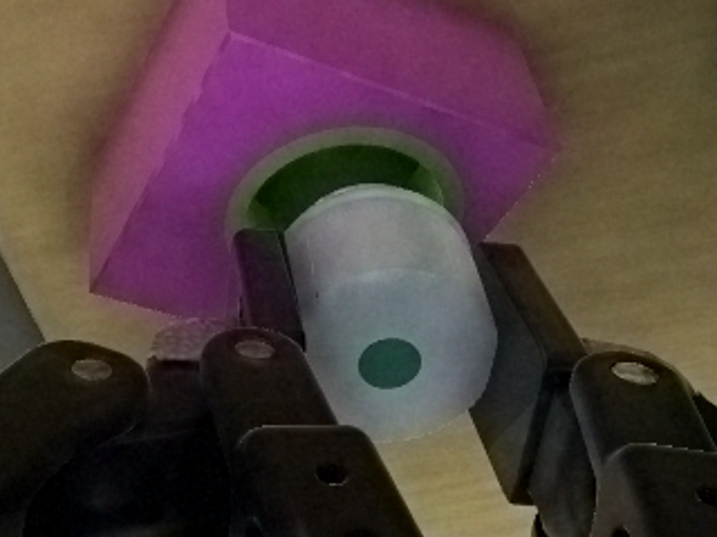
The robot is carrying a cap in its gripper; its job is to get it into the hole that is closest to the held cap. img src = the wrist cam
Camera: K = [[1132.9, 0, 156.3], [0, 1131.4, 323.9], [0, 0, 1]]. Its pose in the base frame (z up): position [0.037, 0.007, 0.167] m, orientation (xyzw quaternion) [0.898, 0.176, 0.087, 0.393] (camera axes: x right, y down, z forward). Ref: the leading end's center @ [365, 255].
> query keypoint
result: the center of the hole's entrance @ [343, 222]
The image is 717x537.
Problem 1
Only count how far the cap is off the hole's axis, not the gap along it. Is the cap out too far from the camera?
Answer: Yes
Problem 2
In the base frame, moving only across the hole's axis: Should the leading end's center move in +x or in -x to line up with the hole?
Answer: -x
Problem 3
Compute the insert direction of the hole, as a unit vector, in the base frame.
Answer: [0.00, 0.00, -1.00]
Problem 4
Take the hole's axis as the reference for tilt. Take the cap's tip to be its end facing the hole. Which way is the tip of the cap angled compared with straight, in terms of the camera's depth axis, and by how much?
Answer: Away from the camera, 13°
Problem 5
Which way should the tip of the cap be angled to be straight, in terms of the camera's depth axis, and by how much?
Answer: Toward the camera, 13°
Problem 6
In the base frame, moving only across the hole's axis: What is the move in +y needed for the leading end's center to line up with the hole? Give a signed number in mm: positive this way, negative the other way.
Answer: 1
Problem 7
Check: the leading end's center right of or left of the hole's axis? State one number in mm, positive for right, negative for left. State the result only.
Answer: 2
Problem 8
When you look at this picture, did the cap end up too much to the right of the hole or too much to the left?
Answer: right
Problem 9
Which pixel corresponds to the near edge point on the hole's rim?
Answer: [328, 147]
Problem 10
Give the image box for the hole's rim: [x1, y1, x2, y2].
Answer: [245, 144, 443, 290]
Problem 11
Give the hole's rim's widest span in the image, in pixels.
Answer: 200 px
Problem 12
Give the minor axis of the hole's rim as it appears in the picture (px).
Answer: 143 px
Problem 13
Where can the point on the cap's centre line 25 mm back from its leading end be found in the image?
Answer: [386, 348]
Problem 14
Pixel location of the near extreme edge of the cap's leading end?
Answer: [351, 185]
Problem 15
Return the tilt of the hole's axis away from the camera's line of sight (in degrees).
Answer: 43 degrees
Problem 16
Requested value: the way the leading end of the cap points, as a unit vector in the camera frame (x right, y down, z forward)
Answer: [0.04, -0.57, 0.82]
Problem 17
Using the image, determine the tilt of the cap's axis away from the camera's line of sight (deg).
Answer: 32 degrees
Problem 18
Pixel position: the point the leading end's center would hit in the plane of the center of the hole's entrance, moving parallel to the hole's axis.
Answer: [360, 230]
